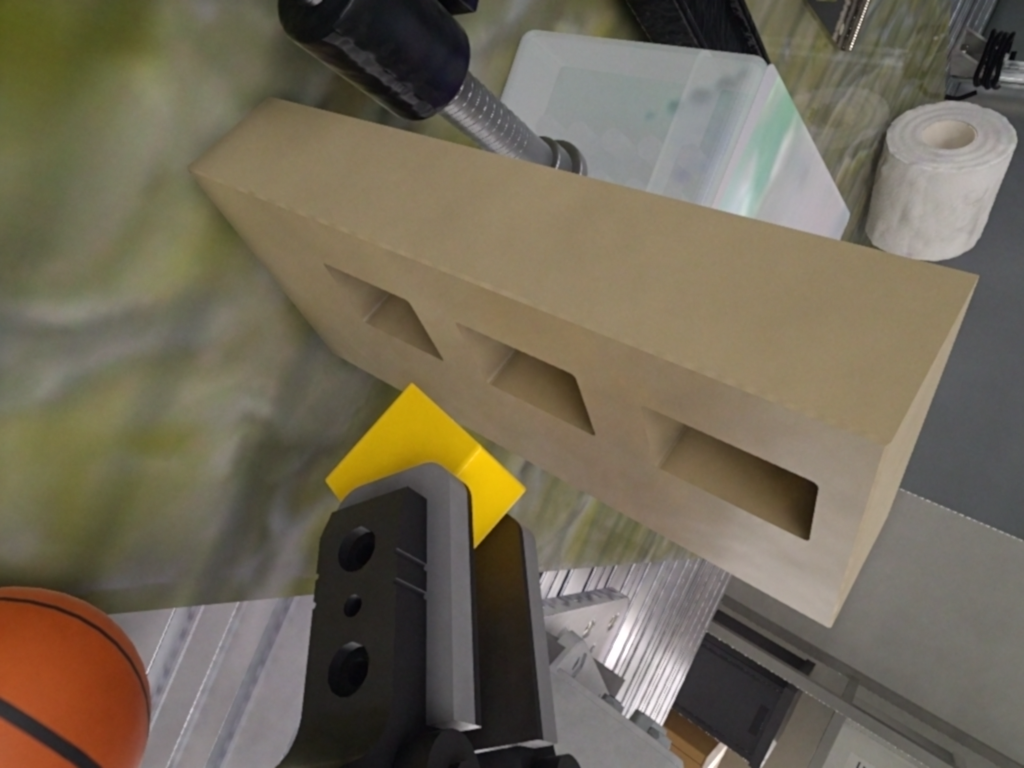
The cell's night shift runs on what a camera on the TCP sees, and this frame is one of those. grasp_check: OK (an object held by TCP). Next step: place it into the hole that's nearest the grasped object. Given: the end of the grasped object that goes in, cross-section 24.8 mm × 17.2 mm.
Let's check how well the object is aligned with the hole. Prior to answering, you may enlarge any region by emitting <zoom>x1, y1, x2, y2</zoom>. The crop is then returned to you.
<zoom>330, 200, 660, 530</zoom>
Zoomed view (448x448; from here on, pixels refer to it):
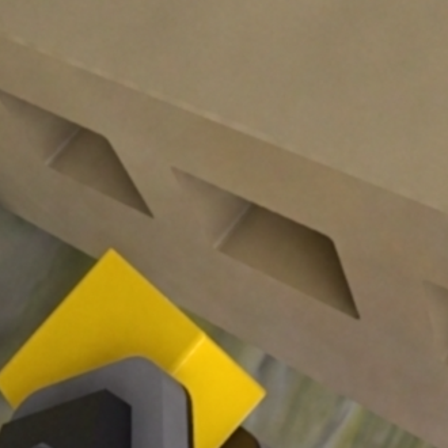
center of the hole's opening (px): [265, 243]
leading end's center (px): [187, 318]
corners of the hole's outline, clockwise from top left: [168, 164], [332, 237], [361, 322], [212, 248]
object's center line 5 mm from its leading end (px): [162, 346]
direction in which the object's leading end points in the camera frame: [0.68, -0.73, 0.10]
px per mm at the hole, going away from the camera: 2.4
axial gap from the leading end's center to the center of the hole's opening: 15.7 mm
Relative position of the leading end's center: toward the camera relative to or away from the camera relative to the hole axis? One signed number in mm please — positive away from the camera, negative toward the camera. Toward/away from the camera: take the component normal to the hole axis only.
-0.7
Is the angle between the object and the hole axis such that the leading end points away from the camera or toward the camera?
toward
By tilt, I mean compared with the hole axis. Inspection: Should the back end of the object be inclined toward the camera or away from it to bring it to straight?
The back end should be inclined 13° toward the camera.
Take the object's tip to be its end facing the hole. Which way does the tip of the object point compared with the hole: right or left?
Right
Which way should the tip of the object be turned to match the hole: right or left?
Left
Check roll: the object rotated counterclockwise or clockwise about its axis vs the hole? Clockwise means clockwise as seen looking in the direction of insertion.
counterclockwise
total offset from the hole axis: 2.1 mm
